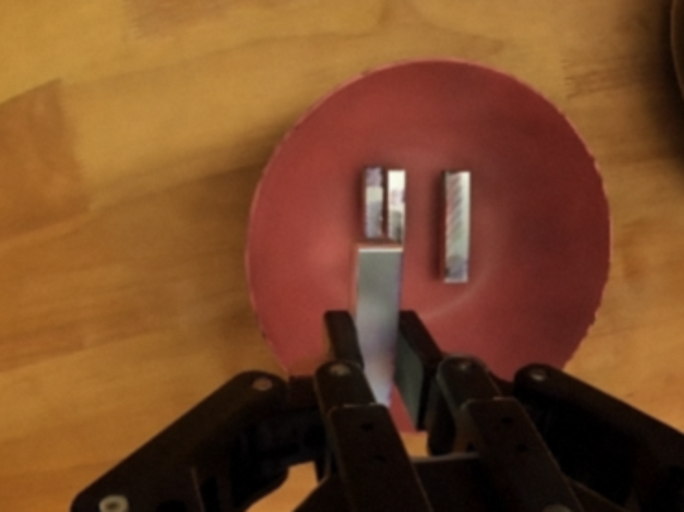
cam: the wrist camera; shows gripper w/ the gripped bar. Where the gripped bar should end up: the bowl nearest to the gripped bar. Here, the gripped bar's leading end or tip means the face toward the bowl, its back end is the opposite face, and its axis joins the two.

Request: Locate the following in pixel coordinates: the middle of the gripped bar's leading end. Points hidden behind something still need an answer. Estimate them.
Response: (366, 326)
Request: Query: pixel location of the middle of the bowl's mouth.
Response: (446, 261)
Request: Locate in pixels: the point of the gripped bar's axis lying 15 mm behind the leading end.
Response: (375, 344)
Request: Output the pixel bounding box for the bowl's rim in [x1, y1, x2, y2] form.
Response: [249, 62, 609, 432]
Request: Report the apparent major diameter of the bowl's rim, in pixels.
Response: 375 px
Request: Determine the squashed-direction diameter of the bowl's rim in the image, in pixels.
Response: 355 px
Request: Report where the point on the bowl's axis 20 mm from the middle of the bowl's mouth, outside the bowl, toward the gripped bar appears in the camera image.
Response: (461, 273)
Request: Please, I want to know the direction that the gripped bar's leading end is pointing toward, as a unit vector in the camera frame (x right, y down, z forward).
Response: [0.03, -0.38, 0.93]
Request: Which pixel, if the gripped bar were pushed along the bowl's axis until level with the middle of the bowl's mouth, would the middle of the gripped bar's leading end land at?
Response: (346, 279)
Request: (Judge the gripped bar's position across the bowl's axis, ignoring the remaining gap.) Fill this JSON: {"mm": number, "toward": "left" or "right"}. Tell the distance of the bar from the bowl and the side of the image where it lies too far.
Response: {"mm": 42.9, "toward": "left"}
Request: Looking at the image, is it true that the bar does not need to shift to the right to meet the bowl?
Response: No
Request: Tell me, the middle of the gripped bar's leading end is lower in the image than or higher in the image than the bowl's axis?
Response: Lower
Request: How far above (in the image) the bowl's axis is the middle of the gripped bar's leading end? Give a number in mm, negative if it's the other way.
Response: -9.3
